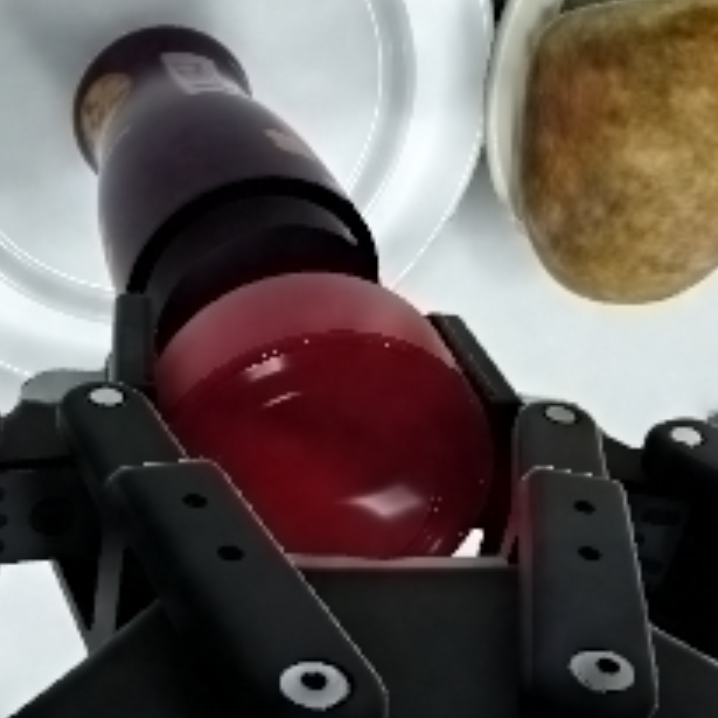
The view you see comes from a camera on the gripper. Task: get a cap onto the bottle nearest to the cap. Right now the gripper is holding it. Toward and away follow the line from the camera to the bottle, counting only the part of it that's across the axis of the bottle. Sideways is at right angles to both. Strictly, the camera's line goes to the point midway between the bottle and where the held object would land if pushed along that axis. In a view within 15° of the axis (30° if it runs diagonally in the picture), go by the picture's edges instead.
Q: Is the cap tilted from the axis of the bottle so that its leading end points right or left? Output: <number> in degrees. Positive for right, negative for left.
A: +5
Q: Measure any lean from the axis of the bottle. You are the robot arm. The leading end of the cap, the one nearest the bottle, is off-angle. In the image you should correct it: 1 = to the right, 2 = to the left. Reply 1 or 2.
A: 2
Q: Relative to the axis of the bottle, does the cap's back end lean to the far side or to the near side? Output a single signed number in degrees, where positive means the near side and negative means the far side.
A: +12
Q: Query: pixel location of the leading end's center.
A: (301, 417)
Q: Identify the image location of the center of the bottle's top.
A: (272, 330)
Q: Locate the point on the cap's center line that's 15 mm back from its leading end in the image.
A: (315, 470)
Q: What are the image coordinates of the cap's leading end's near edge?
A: (240, 286)
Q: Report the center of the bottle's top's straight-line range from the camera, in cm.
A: 17.4 cm
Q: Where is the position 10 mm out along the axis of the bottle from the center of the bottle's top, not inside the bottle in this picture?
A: (289, 363)
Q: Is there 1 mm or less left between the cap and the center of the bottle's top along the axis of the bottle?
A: No
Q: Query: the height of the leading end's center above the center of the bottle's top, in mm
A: 23.7
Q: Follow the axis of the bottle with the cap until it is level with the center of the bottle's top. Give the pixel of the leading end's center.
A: (261, 333)
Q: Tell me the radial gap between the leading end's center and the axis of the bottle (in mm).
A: 2.1
